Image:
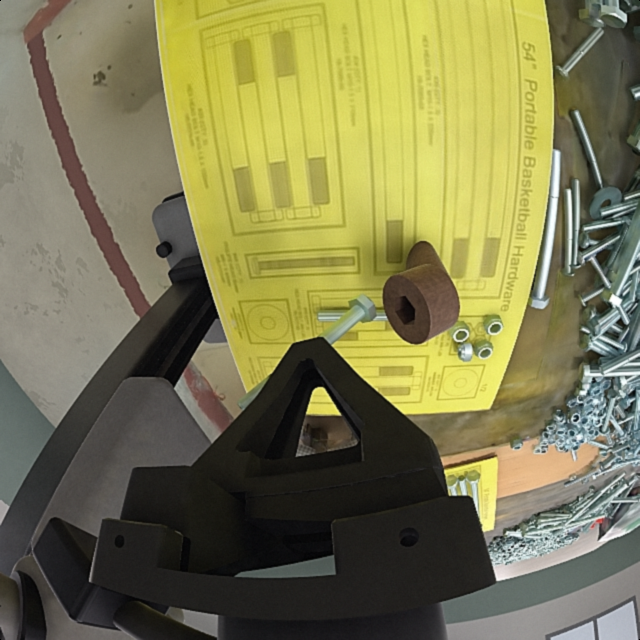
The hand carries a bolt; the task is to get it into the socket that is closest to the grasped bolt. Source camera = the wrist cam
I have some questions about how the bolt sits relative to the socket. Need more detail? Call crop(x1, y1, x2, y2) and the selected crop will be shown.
crop(280, 230, 440, 390)
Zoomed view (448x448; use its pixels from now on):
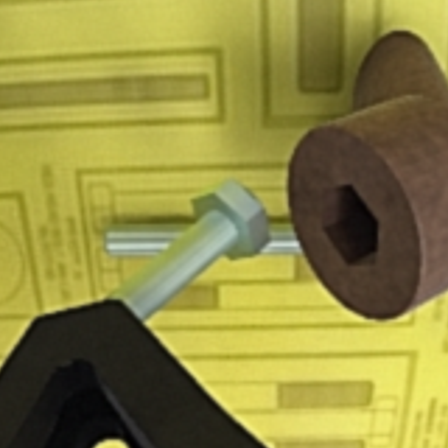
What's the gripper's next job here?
Tilt the bolt's tail end 16° up in the image and 4° farther from the camera, pivoting on its leading end. Move the bolt 9 mm down in the image and 9 mm closer to the camera. Then slide it straight in.
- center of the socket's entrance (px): (349, 225)
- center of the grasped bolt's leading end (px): (242, 210)
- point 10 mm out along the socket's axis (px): (304, 245)
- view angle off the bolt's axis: 58°
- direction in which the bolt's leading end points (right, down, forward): [0.71, -0.57, 0.40]
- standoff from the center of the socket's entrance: 13 mm
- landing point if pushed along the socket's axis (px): (301, 187)
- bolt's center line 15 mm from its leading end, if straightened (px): (168, 239)
